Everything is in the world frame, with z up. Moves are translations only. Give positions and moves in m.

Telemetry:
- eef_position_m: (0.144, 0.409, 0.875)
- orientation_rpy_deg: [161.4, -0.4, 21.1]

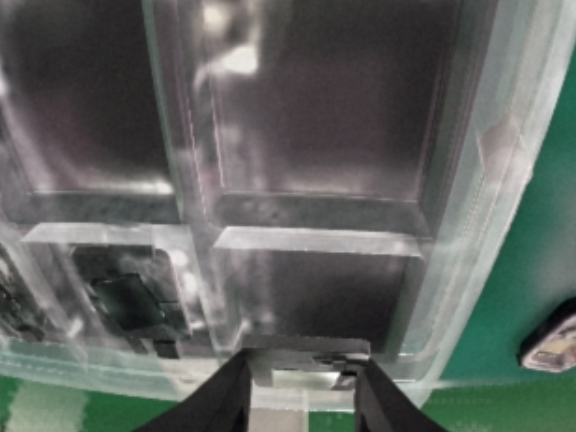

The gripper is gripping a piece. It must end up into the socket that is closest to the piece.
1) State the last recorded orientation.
[161.4, -0.4, 21.1]
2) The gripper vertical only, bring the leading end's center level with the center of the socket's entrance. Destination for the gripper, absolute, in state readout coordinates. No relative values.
(0.144, 0.409, 0.869)
